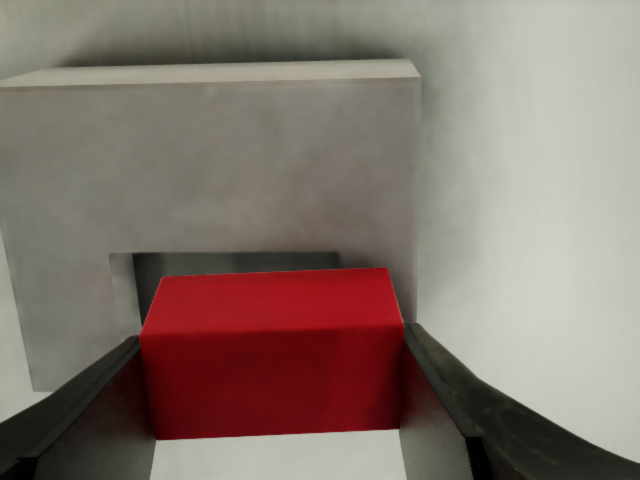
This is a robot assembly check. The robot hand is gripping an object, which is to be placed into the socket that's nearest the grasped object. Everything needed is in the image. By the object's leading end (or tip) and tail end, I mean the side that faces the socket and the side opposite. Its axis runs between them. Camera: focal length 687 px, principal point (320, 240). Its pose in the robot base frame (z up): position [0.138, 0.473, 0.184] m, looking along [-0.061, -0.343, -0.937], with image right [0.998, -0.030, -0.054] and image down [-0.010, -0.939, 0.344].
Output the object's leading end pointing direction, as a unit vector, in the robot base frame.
[-0.09, 0.06, -0.99]
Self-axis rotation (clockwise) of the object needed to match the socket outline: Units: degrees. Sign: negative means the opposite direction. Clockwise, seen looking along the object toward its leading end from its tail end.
0
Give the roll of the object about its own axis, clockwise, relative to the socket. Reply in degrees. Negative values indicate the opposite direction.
0
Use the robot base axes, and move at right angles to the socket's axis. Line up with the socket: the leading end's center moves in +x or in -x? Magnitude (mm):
12.3 mm -x
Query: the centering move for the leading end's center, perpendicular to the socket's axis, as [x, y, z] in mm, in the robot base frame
[-12.3, 1.2, 0.0]
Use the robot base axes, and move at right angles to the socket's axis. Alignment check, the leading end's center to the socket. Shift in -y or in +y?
+y
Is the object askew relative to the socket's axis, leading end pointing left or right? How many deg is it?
6° left
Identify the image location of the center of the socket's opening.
(227, 307)
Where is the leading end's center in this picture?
(277, 319)
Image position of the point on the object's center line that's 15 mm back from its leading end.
(276, 355)
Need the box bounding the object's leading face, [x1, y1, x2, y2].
[161, 265, 387, 370]
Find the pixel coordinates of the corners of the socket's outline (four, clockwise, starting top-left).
(107, 252), (339, 250), (341, 359), (123, 359)
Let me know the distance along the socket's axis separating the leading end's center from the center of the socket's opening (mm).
4.0
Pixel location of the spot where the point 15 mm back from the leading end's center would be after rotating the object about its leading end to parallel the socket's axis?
(269, 352)
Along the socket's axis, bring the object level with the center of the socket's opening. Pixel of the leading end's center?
(279, 311)
